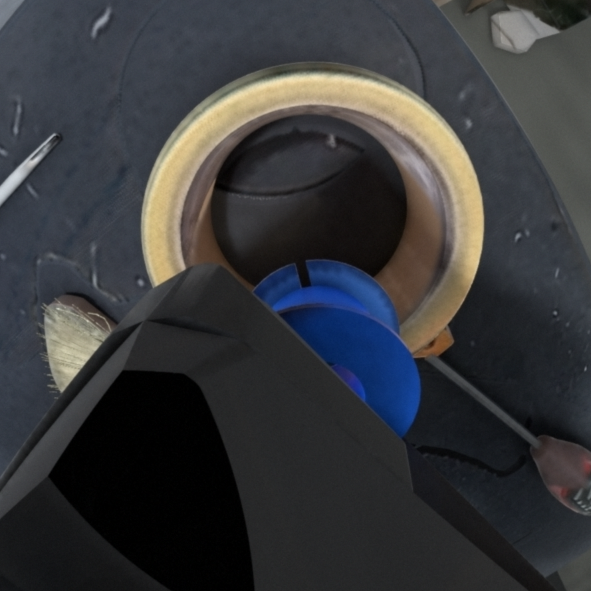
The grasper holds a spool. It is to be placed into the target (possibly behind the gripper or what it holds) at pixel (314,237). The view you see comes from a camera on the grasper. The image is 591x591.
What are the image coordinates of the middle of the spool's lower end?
[318, 336]
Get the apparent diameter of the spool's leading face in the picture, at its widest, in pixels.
160
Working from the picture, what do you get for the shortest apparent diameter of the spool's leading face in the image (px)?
142
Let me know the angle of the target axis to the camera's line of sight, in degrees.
13
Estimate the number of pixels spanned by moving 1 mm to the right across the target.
3.4
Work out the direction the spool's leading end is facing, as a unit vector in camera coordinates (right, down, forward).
[0.01, -0.50, 0.87]
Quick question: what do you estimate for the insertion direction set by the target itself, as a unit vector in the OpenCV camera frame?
[-0.04, -0.47, 0.88]
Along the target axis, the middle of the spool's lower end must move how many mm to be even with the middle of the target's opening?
Unclear from nearly end-on: roughly 0 to 5 mm. A side view would settle it.
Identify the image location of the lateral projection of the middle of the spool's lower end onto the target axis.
[315, 240]
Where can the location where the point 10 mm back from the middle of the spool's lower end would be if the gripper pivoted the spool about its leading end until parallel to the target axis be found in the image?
[320, 351]
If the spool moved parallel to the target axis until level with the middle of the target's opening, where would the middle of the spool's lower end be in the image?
[318, 332]
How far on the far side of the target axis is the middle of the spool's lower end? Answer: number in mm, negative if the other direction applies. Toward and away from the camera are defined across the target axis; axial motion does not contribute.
30.5
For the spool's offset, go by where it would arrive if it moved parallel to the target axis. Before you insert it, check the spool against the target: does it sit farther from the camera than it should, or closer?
Farther
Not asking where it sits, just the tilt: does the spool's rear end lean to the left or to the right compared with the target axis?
Left
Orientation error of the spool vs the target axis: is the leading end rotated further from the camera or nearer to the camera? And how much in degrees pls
2° nearer
